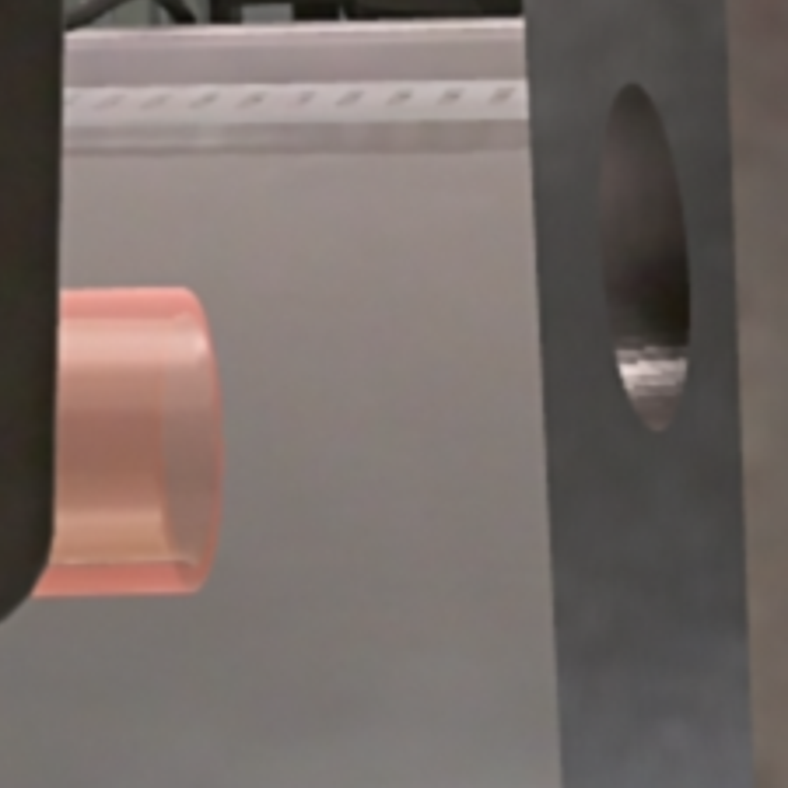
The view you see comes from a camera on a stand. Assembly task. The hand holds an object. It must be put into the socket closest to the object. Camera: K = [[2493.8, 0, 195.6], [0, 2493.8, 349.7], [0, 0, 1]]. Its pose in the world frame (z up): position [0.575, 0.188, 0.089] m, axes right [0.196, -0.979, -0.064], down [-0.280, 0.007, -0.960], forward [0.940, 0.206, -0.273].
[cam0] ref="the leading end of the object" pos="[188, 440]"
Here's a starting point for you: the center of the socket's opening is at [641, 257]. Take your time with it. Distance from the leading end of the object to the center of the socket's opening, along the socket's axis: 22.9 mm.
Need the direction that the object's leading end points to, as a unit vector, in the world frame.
[0.40, -0.91, -0.11]

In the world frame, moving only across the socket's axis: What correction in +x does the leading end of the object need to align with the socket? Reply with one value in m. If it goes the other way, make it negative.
0.0006

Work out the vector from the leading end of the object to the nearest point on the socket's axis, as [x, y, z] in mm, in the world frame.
[0.6, 0.2, 7.2]

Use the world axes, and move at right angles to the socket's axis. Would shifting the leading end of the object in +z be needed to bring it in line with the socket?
yes

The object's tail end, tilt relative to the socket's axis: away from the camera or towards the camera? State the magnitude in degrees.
towards, 9 degrees

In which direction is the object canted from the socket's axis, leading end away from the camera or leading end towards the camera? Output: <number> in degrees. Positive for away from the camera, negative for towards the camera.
9

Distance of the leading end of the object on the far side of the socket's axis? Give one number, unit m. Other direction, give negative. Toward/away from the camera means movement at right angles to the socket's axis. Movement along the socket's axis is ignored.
0.0014

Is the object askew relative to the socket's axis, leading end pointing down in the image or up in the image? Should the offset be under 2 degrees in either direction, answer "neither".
down

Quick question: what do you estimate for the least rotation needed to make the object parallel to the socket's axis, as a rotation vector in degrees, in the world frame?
[-6, -2, -8]

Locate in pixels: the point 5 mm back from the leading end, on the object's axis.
[88, 443]

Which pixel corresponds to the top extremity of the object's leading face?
[185, 287]

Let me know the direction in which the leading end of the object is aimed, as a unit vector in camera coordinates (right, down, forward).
[0.98, -0.02, 0.22]

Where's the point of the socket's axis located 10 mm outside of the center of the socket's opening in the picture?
[440, 274]

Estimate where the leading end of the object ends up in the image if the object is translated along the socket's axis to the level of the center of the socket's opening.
[647, 400]
